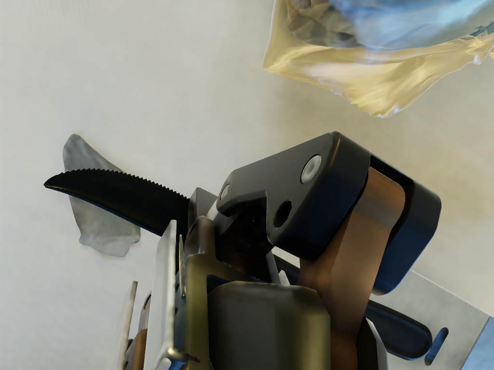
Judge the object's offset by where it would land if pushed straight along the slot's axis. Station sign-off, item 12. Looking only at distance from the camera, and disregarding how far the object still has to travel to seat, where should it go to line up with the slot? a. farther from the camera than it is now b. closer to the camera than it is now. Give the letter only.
a
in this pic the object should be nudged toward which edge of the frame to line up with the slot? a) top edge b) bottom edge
a
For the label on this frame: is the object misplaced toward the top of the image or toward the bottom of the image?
Bottom
